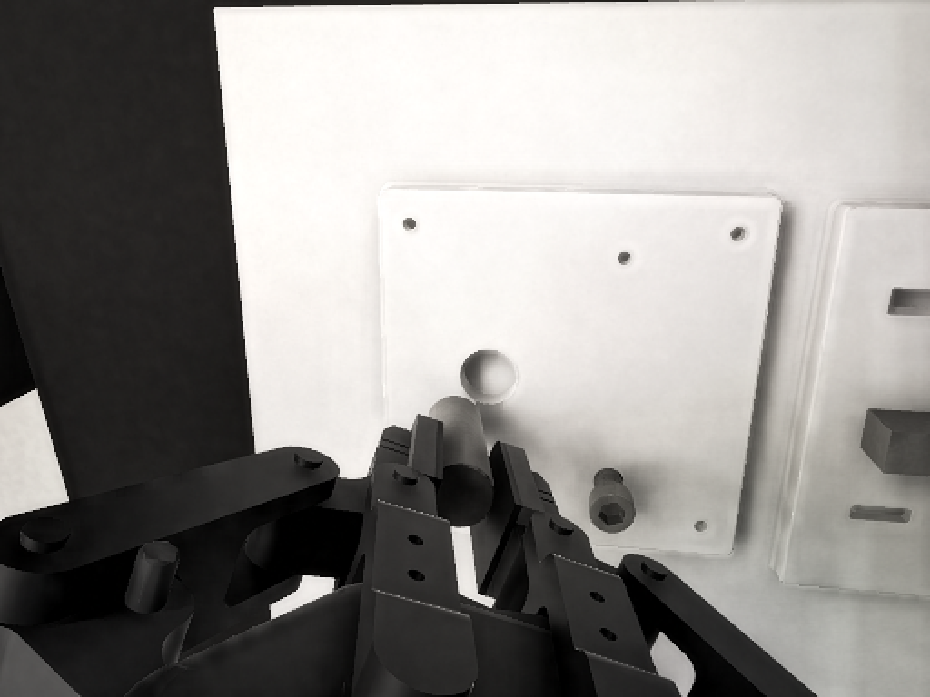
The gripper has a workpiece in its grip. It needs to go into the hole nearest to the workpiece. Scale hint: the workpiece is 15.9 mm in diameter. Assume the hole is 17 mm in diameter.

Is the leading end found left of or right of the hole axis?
Left

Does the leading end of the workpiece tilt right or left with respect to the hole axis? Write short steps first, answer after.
Leading end at (454, 420)
30 mm back along its center line: (457, 462)
If it were straight, that would be at (435, 468)
The difference has a component of 18.5 px right
At about 3.93 px/mm, that's 18.5 / 3.93 = 4.7 mm
Its tail end leans asin(4.7 / 30) = 9° that way, so its leading end points left
Answer: Left

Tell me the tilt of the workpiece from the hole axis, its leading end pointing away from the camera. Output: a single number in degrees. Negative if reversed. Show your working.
Leading end at (454, 420)
30 mm back along its center line: (457, 462)
If it were straight, that would be at (435, 468)
The difference has a component of 11.8 px toward the camera
At about 3.48 px/mm, that's 11.8 / 3.48 = 3.4 mm
Its tail end leans asin(3.4 / 30) = 7° that way, so its leading end points away from the camera
Answer: 7

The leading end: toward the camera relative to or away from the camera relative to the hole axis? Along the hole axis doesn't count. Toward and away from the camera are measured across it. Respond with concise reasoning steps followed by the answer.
Leading end at (454, 420), hole at (488, 377)
Gap along the axis ≈ 9.6 mm
Pushed straight in, it lands at (458, 408)
Its miss has a component of 39.3 px away from the camera
Scale that way ≈ 3.03 px/mm
Offset = 39.3 / 3.03 = 13.0 mm
Answer: Away
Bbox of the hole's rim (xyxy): [460, 349, 517, 403]
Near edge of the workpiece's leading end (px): (462, 396)
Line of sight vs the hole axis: 21°
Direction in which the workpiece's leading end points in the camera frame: [-0.04, -0.25, 0.97]
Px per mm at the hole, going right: 3.3
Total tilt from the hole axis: 11°
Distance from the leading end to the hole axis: 14.0 mm
